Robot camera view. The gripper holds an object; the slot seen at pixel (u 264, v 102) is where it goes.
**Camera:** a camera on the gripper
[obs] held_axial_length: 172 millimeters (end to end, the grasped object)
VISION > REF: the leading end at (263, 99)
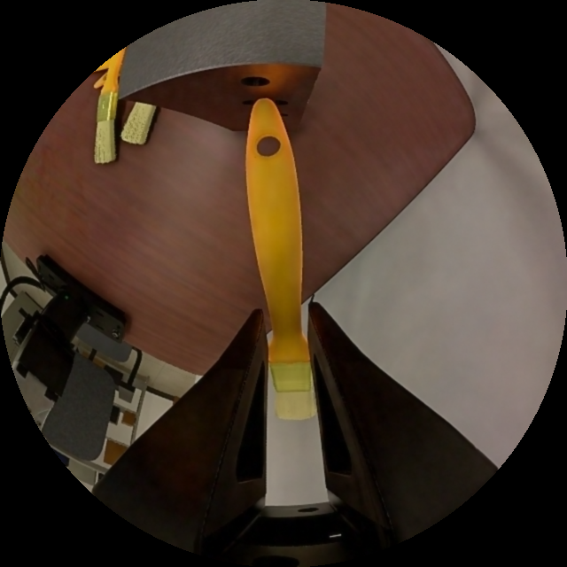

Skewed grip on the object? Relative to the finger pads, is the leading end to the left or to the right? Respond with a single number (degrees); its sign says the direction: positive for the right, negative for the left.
-2
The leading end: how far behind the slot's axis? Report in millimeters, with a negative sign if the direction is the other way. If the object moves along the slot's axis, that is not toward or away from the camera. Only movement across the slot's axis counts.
-10.5
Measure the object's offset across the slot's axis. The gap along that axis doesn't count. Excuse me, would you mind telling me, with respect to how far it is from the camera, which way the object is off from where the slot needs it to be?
Too near the camera
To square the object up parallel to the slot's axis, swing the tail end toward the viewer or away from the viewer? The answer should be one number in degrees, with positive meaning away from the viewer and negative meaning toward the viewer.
10
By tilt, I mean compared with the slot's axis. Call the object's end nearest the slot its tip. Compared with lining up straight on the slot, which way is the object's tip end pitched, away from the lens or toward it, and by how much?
Away from the lens, 10°
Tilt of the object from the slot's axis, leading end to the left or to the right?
Left
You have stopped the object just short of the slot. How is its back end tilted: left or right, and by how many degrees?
Right, 8°
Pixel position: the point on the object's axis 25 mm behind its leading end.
(270, 168)
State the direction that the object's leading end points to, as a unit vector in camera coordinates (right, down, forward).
[-0.09, -0.88, -0.46]
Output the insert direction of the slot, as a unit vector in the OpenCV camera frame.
[0.07, -0.80, -0.60]
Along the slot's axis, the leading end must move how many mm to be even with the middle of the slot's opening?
1.8 mm
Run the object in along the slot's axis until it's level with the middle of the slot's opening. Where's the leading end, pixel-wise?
(263, 94)
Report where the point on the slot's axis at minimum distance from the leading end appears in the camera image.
(264, 106)
